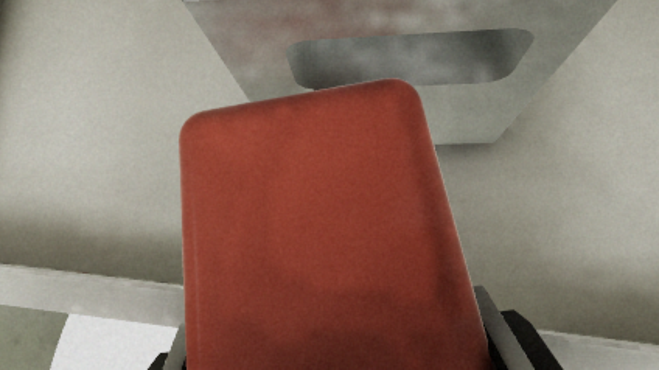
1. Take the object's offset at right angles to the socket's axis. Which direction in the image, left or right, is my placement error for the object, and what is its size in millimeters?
Left, 30 mm
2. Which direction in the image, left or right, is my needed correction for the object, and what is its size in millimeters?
Right, 30 mm
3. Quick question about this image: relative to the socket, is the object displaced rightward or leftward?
It's displaced leftward.
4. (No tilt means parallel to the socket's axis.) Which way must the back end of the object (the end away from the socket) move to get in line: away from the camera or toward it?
Away from the camera
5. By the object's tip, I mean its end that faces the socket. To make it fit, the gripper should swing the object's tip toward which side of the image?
Right
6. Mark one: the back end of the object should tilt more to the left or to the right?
left
